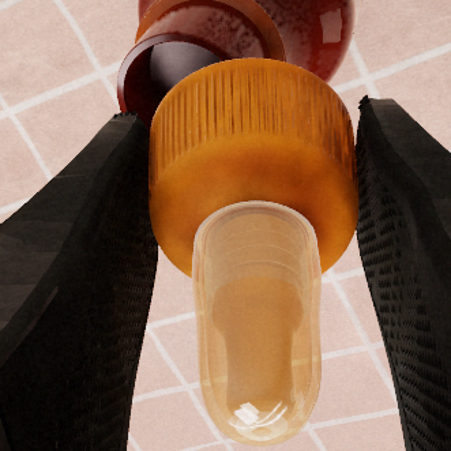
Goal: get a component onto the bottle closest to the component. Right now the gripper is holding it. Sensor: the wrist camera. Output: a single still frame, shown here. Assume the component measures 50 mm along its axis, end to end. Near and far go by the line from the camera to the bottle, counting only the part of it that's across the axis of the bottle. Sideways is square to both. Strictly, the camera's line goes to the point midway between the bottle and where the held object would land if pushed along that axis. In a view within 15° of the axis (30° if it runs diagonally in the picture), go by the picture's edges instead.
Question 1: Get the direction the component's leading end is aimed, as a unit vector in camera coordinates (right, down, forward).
[-0.02, -0.62, 0.78]
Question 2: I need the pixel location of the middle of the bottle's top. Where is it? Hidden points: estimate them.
(182, 99)
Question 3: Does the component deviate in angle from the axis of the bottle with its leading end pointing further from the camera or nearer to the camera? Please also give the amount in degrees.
nearer, 5.0 degrees
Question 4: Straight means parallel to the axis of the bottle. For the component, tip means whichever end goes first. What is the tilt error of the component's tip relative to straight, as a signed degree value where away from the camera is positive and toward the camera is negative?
-5.0°
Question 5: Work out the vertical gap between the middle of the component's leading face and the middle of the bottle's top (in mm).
8 mm
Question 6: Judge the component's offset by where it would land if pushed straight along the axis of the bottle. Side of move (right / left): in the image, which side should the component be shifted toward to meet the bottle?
Left
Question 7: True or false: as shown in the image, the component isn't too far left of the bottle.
True
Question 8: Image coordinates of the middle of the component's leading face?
(252, 140)
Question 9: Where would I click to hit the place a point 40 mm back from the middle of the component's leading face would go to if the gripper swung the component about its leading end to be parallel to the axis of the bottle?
(179, 302)
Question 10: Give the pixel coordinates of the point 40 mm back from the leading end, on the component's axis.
(255, 357)
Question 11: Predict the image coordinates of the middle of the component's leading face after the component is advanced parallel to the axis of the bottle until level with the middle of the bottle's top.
(262, 118)
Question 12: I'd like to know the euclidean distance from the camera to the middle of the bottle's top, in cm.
12.8 cm
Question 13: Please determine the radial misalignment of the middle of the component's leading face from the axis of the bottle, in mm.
14 mm
